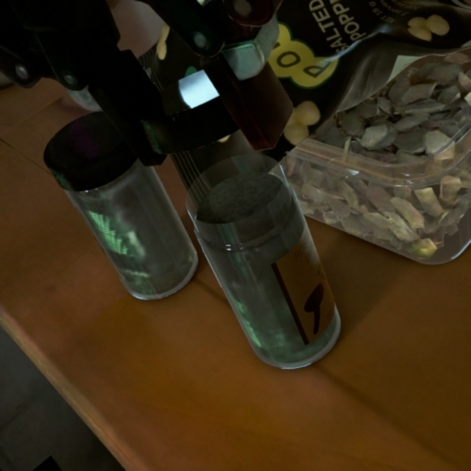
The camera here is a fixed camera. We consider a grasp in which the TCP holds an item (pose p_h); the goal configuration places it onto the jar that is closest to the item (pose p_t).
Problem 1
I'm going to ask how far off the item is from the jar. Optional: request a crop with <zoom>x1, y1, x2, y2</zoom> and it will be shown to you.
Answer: <zoom>100, 30, 370, 300</zoom>
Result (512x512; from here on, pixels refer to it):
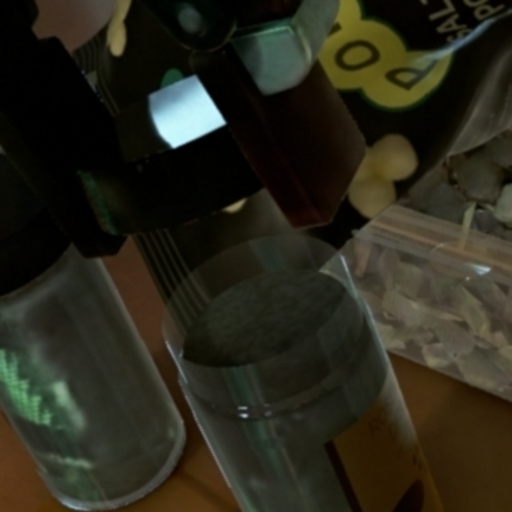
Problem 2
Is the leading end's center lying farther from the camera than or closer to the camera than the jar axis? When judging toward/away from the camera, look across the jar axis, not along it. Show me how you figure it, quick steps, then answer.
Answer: Leading end at (208, 174), jar at (266, 328)
Gap along the axis ≈ 40.8 mm
Pushed straight on, it lands at (276, 335)
Its miss has a component of 10.4 px closer to the camera
Scale that way ≈ 3.06 px/mm
Offset = 10.4 / 3.06 = 3.4 mm
=> closer
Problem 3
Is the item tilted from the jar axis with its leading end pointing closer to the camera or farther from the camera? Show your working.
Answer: Leading end at (208, 174)
10 mm back along its center line: (187, 125)
If it were straight, that would be at (190, 130)
The difference has a component of 7.2 px farther from the camera
At about 2.8 px/mm, that's 7.2 / 2.8 = 2.6 mm
Its tail end leans asin(2.6 / 10) = 15° that way, so its leading end points closer to the camera
=> closer
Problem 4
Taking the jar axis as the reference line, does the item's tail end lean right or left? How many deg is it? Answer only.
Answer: left, 1 deg
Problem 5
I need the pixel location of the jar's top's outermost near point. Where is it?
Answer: (289, 382)
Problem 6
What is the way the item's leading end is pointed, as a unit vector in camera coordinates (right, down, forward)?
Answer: [0.37, 0.82, 0.43]
